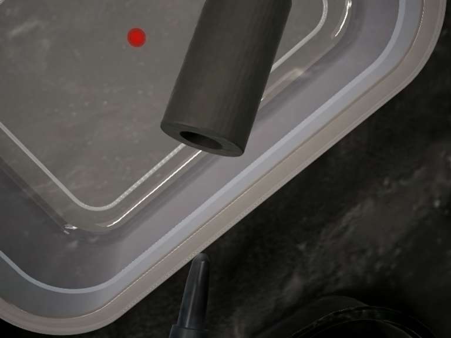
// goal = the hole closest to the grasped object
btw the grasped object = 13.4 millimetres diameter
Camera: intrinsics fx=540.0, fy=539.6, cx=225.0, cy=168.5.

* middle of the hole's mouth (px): (201, 140)
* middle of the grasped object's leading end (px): (203, 253)
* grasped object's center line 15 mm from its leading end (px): (195, 301)
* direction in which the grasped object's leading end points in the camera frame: [0.16, -0.97, 0.20]
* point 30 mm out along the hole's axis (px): (169, 231)
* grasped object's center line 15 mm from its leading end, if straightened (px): (187, 299)
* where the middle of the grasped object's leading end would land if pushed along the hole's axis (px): (234, 156)
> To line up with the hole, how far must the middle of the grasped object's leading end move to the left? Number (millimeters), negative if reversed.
12
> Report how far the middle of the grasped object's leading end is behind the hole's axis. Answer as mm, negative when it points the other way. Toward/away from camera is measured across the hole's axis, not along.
7
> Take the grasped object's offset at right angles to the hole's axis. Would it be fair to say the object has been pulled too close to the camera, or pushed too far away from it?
pushed
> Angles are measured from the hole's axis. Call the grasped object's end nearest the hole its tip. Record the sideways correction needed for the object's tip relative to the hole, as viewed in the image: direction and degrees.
Right, 9°
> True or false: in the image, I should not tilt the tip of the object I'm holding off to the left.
True
